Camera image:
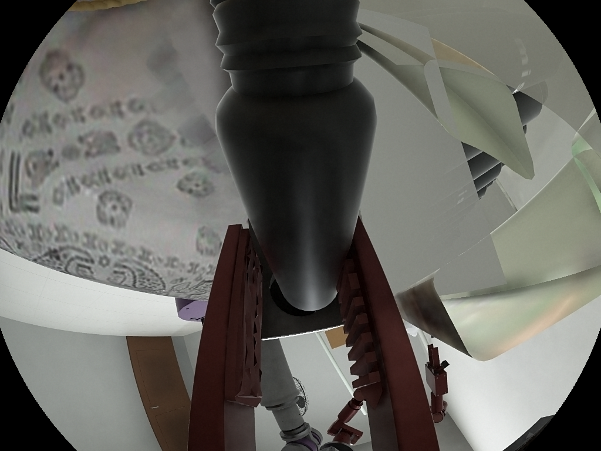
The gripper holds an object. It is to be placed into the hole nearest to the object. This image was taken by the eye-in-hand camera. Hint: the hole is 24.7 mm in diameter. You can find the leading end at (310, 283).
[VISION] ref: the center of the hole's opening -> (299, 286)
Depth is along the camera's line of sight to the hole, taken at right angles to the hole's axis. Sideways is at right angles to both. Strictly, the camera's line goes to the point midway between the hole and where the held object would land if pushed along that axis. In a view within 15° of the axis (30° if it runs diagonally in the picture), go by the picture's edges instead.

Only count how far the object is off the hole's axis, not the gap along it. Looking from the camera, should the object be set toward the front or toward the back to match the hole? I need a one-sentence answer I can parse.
It should be set toward the front.
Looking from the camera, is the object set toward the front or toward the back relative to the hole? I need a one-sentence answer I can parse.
It is set toward the back.
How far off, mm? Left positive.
-3.0 mm
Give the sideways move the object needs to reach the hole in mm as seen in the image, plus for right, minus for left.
-3.0 mm
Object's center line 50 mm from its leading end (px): (303, 198)
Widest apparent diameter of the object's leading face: 57 px
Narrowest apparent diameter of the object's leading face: 53 px
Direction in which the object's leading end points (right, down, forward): [0.06, 0.57, 0.82]
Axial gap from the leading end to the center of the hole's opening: 4.5 mm
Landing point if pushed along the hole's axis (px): (308, 286)
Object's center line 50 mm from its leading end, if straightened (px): (354, 213)
